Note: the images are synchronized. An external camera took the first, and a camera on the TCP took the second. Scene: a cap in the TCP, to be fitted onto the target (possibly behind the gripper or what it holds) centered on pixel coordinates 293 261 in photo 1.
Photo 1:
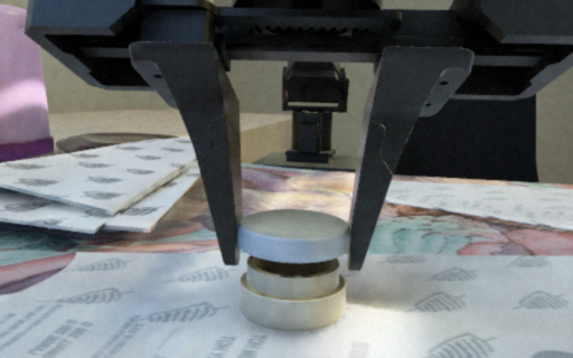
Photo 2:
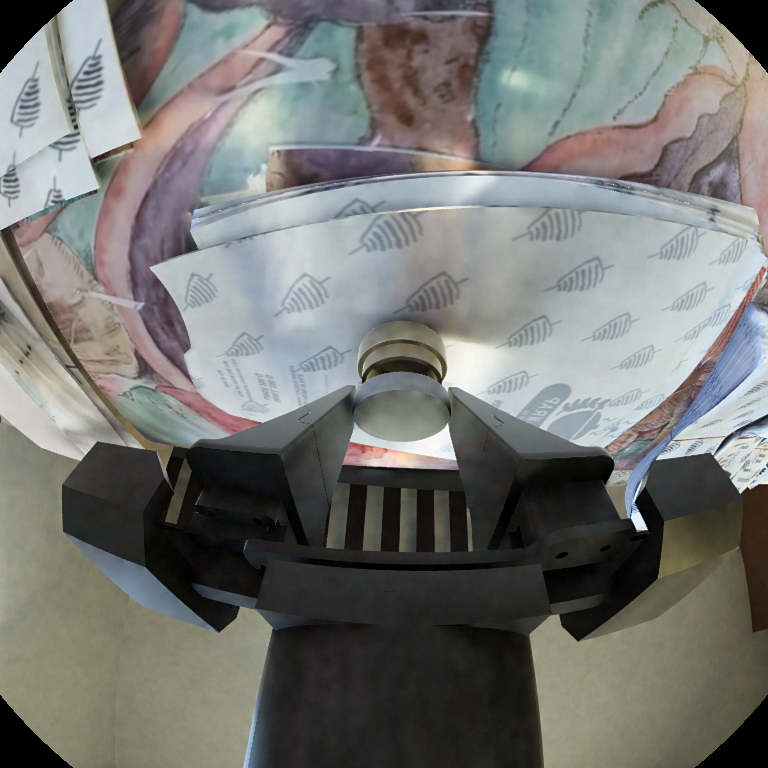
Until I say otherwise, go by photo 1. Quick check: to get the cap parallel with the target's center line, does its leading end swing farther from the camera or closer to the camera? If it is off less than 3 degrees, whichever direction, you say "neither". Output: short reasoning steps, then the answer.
If it were straight, the cap would be seen about 73° from end-on
It's seen about 72° from end-on
Its rear end leans 73 - 72 = 1° closer to the camera, so its leading end points farther from the camera
Final answer: neither

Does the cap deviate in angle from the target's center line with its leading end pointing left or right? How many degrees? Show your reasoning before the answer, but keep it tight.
Leading end at (293, 244)
10 mm back along its center line: (294, 217)
If it were straight, that would be at (294, 217)
The difference has a component of 0.1 px right
At about 2.83 px/mm, that's 0.1 / 2.83 = 0.0 mm
Its rear end leans asin(0.0 / 10) = 0° that way
Final answer: 0 degrees

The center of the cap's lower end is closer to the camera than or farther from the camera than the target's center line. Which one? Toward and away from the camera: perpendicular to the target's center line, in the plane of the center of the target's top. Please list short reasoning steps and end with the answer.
Photo 1: leading end at (293, 244), target at (293, 261)
Photo 2: leading end at (401, 402), target at (401, 384)
Let g be the gap along the axis, d the offset away from photo 1's camera, and s the offset to the right in photo 1
s ≈ 0.0 mm
In photo 1 it looks 5.8 mm out along the axis: 0.95 g + 0.33 d = 5.8
In photo 2 it looks 7.4 mm out along the axis: 0.78 g - 0.63 d - 0.03 s = 7.4
Solving: g = 7.1 mm, d = -2.9 mm
Final answer: Closer

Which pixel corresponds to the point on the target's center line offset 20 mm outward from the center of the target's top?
(294, 207)

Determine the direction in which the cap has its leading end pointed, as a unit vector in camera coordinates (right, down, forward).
[-0.03, 0.98, 0.18]

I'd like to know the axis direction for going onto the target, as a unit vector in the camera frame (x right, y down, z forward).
[-0.02, 0.99, 0.17]

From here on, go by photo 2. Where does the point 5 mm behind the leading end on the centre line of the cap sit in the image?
(401, 412)

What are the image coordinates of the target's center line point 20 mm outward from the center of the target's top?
(401, 425)

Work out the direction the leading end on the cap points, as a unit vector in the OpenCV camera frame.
[0.04, -0.78, 0.62]

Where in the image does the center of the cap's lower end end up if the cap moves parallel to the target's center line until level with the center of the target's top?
(402, 388)

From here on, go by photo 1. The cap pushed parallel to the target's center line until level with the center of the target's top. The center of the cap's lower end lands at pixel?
(293, 263)
